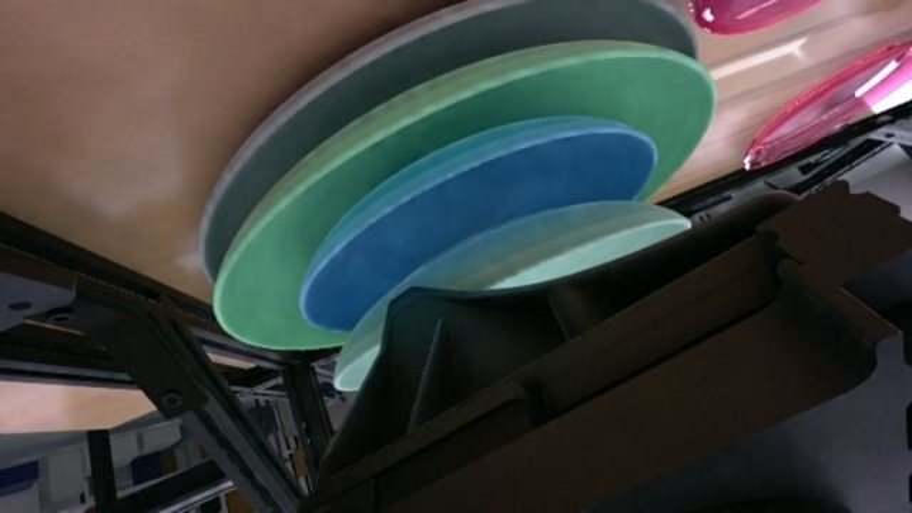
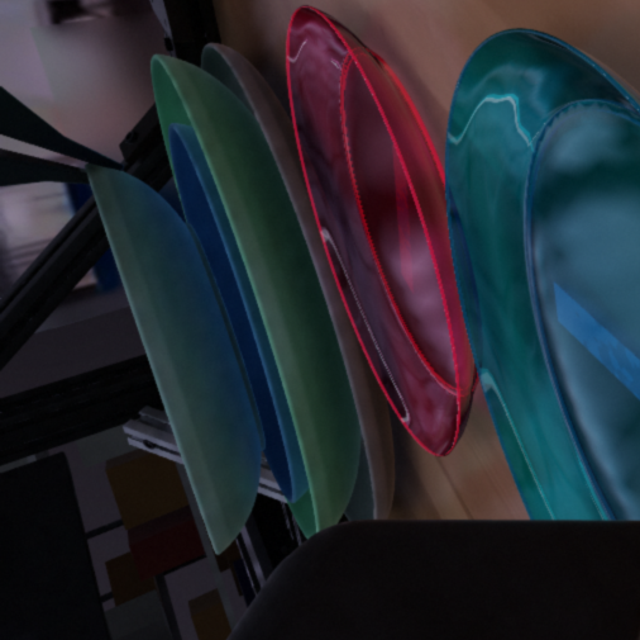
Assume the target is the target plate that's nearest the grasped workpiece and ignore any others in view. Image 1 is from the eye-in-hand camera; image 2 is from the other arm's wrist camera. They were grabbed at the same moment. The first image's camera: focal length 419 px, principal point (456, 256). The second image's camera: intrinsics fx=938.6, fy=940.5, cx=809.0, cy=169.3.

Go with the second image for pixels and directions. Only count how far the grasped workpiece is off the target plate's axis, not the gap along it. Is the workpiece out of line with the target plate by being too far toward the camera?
No
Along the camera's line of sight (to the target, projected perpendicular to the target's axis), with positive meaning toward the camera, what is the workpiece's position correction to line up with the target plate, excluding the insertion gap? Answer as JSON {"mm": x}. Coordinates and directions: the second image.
{"mm": 6}
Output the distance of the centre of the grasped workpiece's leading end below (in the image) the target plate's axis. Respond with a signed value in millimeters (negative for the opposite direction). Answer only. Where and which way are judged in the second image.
10
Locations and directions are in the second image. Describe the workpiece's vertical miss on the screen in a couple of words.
Too far down
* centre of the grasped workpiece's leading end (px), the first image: (487, 264)
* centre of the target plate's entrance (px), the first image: (484, 255)
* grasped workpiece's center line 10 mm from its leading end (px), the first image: (494, 280)
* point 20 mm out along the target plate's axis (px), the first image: (499, 287)
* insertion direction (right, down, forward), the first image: [-0.39, -0.86, 0.32]
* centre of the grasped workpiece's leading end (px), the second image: (229, 335)
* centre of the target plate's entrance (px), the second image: (230, 314)
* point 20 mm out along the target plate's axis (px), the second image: (184, 328)
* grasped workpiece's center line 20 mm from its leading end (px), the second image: (184, 350)
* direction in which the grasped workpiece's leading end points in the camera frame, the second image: [0.77, -0.26, 0.58]
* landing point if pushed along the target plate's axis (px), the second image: (235, 333)
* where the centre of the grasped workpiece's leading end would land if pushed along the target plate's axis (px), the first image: (485, 261)
